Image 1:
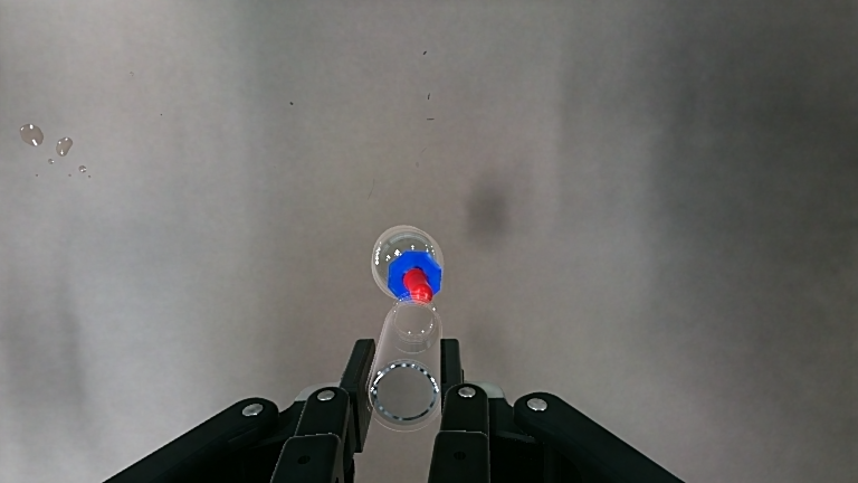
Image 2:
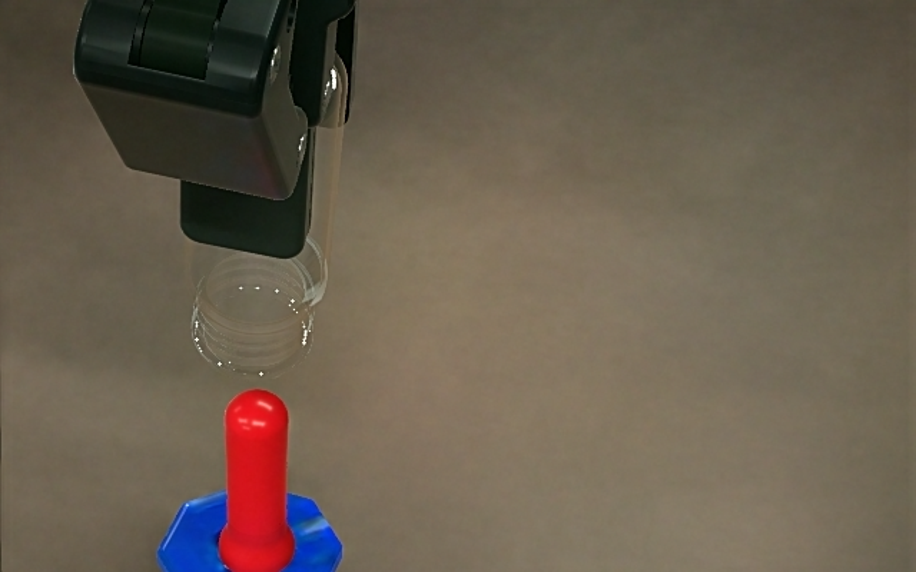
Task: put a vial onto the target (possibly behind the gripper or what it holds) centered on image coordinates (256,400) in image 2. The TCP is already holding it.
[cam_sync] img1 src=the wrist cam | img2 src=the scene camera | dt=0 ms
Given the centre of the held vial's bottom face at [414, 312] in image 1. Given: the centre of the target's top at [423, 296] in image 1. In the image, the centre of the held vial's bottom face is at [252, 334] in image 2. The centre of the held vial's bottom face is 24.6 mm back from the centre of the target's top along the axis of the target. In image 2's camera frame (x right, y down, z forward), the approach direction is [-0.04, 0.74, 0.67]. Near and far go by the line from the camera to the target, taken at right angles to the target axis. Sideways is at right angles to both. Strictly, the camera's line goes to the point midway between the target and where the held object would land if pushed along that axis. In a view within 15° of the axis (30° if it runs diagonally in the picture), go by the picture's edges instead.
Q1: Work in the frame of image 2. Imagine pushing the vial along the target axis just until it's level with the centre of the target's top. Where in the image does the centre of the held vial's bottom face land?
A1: [252, 426]
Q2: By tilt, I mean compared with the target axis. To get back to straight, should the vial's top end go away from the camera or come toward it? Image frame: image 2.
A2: Away
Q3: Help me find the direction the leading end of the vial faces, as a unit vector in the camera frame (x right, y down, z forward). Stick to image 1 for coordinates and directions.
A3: [0.01, -0.22, 0.98]
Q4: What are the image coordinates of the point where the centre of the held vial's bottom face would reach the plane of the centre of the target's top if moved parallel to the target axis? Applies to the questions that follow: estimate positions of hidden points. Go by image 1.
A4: [410, 299]
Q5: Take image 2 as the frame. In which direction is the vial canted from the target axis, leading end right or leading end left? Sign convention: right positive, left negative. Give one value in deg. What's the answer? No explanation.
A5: -3
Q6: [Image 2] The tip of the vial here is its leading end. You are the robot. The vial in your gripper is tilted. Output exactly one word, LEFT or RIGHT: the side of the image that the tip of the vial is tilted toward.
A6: LEFT
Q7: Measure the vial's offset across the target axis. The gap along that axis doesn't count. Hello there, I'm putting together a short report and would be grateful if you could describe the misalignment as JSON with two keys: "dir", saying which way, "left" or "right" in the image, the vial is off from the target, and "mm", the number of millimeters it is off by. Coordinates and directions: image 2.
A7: {"dir": "left", "mm": 1}
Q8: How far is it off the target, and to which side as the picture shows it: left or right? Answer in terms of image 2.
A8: 1 mm to the left
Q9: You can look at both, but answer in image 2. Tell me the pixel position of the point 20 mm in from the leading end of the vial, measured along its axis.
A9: [256, 269]
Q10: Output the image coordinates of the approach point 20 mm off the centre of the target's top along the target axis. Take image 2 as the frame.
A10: [256, 325]
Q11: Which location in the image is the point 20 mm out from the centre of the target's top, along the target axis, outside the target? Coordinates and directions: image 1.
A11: [428, 306]
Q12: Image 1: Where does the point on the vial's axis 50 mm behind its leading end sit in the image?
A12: [408, 362]
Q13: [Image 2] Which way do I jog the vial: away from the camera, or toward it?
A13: away
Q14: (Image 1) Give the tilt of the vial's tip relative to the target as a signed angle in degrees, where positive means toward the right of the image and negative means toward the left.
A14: +10°
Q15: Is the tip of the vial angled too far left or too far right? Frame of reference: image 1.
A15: Too far right
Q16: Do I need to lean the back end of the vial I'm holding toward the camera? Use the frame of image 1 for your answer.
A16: Yes.
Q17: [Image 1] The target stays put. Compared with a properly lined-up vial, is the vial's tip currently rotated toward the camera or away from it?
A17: The tip is rotated 2° toward the camera.
